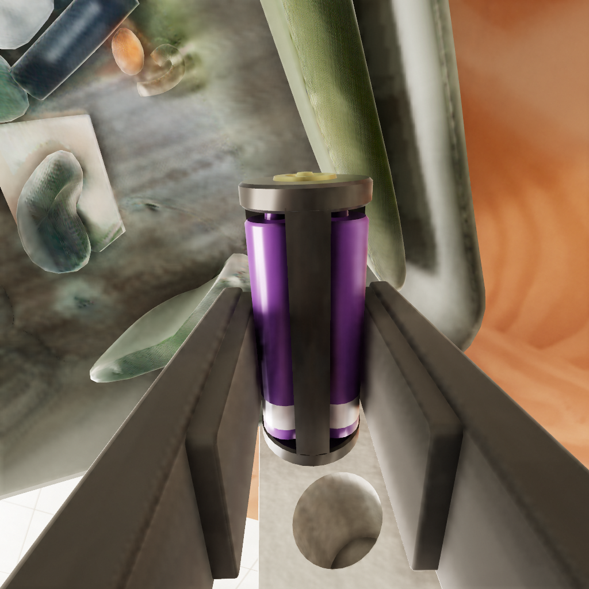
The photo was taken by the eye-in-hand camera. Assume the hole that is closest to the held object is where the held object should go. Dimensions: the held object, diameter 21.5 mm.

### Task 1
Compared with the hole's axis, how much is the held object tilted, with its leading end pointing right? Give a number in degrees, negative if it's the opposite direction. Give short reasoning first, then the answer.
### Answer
Leading end at (310,426)
50 mm back along its center line: (305,197)
If it were straight, that would be at (217,214)
The difference has a component of 83.7 px right
At about 5.85 px/mm, that's 83.7 / 5.85 = 14.3 mm
Its tail end leans asin(14.3 / 50) = 17° that way, so its leading end points left
Final answer: -17
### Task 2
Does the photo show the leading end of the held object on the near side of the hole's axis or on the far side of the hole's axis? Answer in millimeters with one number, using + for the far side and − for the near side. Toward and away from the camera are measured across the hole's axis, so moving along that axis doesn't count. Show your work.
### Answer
Leading end at (310,426), hole at (335,514)
Gap along the axis ≈ 31.5 mm
Pushed straight in, it lands at (349,513)
Its miss has a component of 5.9 px to the near side
Scale that way ≈ 3.74 px/mm
Offset = 5.9 / 3.74 = 1.6 mm
Final answer: -1.6
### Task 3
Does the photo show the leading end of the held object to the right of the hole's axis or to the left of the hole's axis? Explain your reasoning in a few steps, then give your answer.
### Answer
Leading end at (310,426), hole at (335,514)
Gap along the axis ≈ 31.5 mm
Pushed straight in, it lands at (349,513)
Its miss has a component of 12.9 px right
Scale that way ≈ 3.86 px/mm
Offset = 12.9 / 3.86 = 3.3 mm
Final answer: right
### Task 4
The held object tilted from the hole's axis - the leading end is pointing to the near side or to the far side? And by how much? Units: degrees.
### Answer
6 deg to the far side
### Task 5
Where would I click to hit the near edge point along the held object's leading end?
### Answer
(328,465)
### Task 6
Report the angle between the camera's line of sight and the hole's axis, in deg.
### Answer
35
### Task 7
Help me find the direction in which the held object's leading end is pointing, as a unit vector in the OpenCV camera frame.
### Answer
[0.04, 0.92, 0.40]
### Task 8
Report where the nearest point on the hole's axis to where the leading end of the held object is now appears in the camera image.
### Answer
(295,428)
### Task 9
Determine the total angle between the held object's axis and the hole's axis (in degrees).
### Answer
18
